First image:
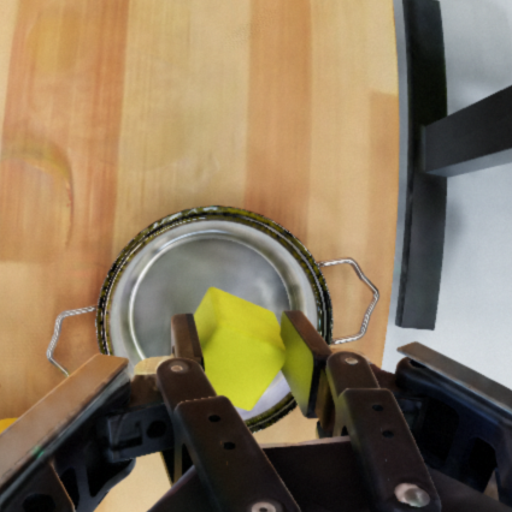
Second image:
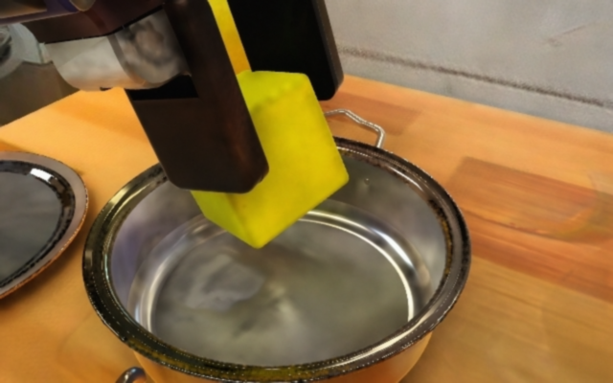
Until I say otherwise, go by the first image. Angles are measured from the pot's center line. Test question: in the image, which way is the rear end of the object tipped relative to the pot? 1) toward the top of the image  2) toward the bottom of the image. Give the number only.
2
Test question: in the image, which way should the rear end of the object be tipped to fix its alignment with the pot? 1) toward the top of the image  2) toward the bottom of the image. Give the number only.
1
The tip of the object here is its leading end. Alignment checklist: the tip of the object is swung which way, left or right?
left
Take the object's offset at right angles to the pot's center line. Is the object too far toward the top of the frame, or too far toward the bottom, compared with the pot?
Too far toward the top
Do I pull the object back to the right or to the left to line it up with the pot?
left
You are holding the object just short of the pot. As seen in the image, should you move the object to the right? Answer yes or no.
No
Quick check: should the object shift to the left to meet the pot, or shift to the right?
It should shift to the left.
